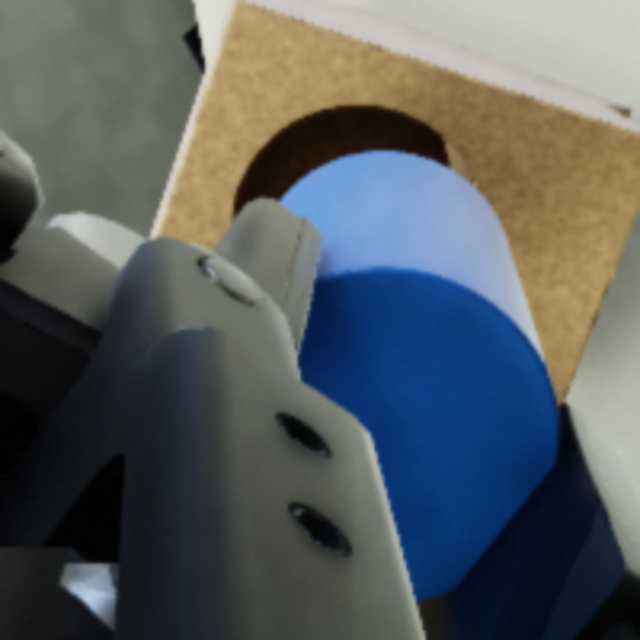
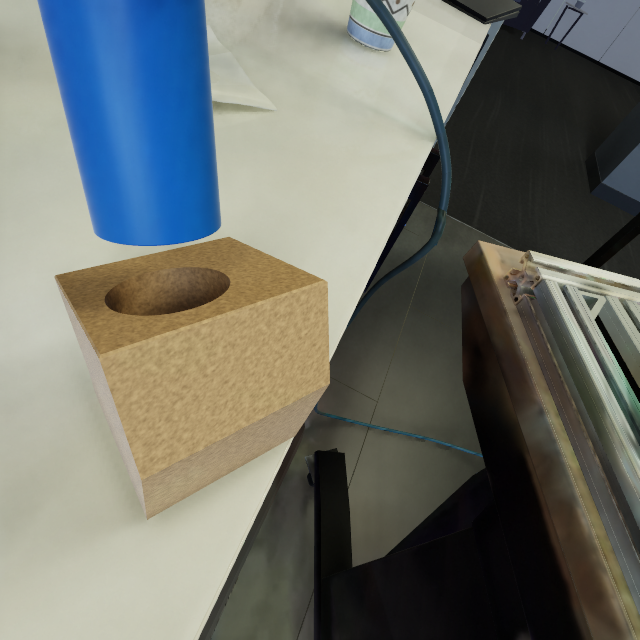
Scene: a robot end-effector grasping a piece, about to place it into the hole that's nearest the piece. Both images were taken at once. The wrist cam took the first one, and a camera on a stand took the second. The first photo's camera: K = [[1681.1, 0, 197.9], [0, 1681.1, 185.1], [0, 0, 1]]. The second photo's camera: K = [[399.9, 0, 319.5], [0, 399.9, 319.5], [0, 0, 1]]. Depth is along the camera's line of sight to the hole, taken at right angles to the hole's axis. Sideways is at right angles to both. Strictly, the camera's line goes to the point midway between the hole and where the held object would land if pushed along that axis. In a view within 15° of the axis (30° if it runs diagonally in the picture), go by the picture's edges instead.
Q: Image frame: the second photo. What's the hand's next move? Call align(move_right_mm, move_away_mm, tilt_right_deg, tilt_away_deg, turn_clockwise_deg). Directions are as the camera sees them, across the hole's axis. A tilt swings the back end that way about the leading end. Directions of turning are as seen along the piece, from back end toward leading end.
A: align(-1.1, -3.1, -3, 4, 0)
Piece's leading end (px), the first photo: [382, 275]
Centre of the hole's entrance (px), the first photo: [355, 226]
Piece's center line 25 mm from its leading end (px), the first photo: [383, 333]
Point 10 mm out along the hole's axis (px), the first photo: [362, 243]
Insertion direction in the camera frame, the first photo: [0.02, -0.18, 0.98]
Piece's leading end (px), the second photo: [160, 226]
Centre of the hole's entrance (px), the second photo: [169, 288]
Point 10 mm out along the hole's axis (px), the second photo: [161, 251]
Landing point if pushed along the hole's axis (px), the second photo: [173, 283]
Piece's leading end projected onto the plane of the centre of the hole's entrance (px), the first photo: [371, 246]
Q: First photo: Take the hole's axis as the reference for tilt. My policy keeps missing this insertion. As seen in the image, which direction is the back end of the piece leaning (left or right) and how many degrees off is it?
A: Left, 4.8 degrees
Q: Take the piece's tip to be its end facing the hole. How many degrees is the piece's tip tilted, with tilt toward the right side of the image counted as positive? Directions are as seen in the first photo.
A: 4.8°
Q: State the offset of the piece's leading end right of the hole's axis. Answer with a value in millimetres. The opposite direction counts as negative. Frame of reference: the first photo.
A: 2.0
